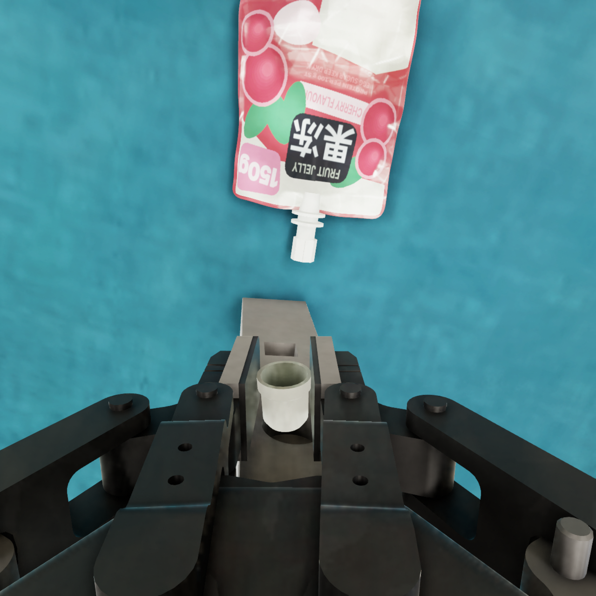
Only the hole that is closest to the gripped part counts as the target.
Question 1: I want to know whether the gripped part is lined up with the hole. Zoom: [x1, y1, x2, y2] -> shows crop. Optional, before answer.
[190, 340, 320, 470]
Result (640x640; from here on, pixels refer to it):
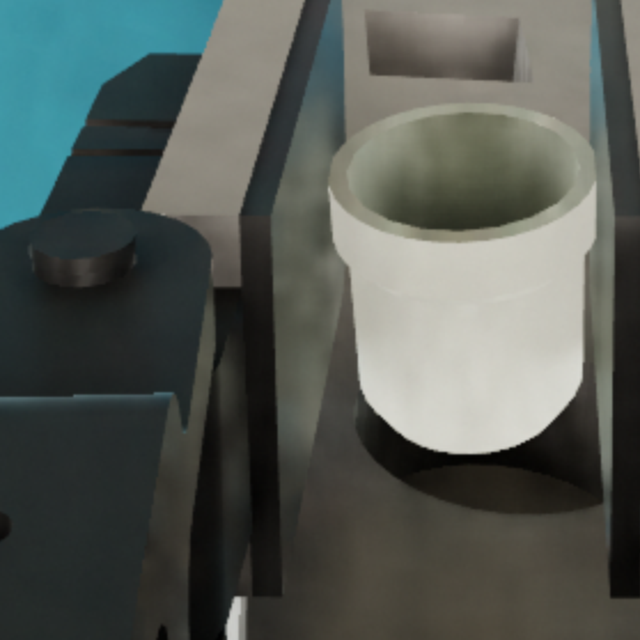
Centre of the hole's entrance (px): [508, 422]
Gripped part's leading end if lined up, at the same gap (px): [514, 368]
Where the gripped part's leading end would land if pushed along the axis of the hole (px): [466, 451]

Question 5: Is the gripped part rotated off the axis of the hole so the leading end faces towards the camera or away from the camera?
Away

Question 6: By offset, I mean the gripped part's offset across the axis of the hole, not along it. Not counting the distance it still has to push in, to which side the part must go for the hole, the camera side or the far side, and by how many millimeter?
To the far side, 3.9 mm.

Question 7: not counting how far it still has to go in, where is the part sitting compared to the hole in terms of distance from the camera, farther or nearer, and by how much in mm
nearer, 3.9 mm

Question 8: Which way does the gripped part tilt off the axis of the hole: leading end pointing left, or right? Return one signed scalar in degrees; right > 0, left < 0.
6.5
